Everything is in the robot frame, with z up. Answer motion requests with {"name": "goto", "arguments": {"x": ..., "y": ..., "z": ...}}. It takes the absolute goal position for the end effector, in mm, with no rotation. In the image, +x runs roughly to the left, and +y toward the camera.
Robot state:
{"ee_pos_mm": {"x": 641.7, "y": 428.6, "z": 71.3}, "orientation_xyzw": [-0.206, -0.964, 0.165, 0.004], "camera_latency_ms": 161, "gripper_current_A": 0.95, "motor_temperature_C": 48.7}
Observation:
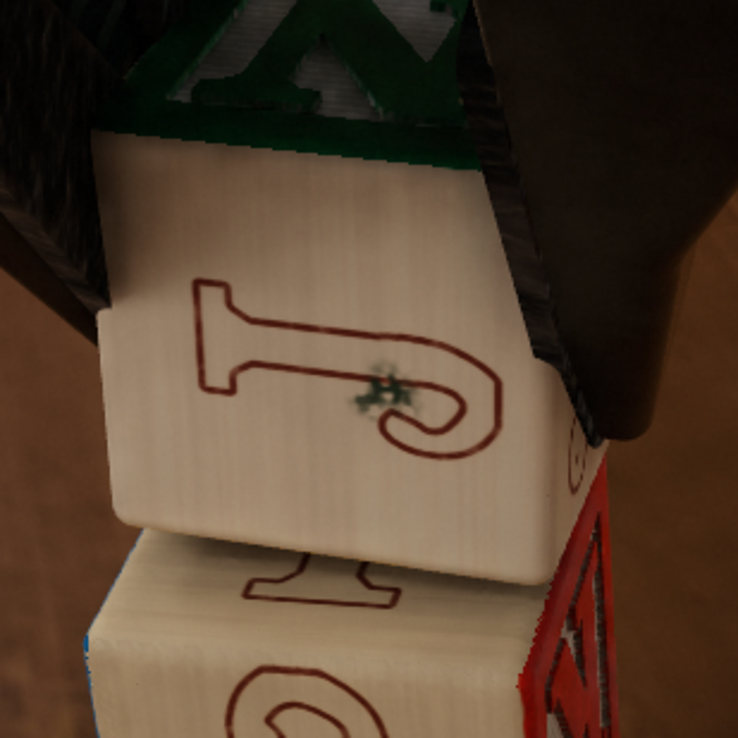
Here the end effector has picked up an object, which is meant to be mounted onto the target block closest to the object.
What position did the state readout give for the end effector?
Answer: {"x": 641.7, "y": 428.6, "z": 71.3}

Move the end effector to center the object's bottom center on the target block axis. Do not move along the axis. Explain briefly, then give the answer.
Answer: Now at {"x": 641.7, "y": 428.6, "z": 71.3}
Move by {"x": 3.6, "y": 5.4, "z": 0.0}
x: 641.7 + 3.6 = 645.3
y: 428.6 + 5.4 = 434.0
z: 71.3 + 0.0 = 71.3
So: {"name": "goto", "arguments": {"x": 645.3, "y": 434.0, "z": 71.3}}

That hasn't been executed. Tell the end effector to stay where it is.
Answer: {"name": "goto", "arguments": {"x": 641.7, "y": 428.6, "z": 71.3}}

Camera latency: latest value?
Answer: 161 ms
